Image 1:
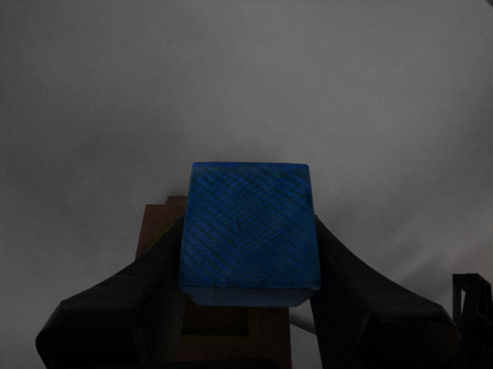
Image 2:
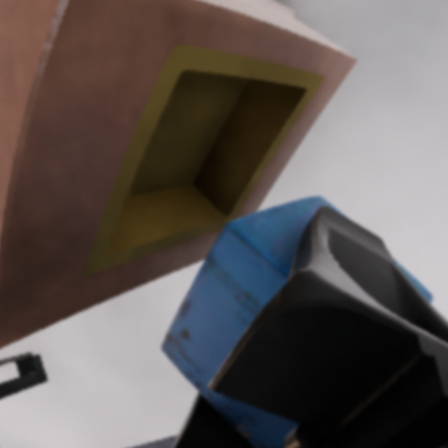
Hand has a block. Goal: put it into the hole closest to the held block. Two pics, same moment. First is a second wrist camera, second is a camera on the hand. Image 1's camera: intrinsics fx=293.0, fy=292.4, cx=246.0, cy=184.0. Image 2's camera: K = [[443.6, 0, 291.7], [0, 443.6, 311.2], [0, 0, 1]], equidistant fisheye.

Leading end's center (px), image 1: (248, 254)
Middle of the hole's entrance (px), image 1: (202, 281)
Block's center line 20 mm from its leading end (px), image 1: (248, 242)
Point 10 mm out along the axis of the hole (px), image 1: (201, 277)
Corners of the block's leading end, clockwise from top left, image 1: (205, 209), (292, 211), (298, 307), (196, 305)
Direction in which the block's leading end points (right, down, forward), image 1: [-0.01, 0.49, 0.87]
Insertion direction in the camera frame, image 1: [-0.03, 0.49, 0.87]
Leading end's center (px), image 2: (240, 266)
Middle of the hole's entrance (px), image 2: (210, 162)
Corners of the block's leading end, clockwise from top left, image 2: (225, 218), (319, 192), (250, 295), (157, 349)
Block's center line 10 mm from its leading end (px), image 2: (264, 288)
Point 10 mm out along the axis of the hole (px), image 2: (235, 185)
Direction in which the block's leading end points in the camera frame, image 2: [-0.72, -0.68, 0.14]
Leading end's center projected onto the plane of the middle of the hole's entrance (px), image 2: (197, 224)
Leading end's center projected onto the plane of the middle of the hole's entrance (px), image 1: (247, 264)
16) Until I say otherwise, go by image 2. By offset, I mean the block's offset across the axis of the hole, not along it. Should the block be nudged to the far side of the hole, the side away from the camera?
No
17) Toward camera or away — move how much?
21.8 mm toward the camera.
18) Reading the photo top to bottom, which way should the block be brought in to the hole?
Toward the top
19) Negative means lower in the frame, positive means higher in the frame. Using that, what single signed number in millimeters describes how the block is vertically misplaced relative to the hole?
-15.5 mm
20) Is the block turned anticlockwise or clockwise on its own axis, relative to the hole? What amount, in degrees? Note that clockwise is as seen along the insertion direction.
0.3° clockwise
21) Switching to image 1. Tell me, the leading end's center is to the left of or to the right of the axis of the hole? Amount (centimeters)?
2.49 cm right
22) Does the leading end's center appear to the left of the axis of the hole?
No
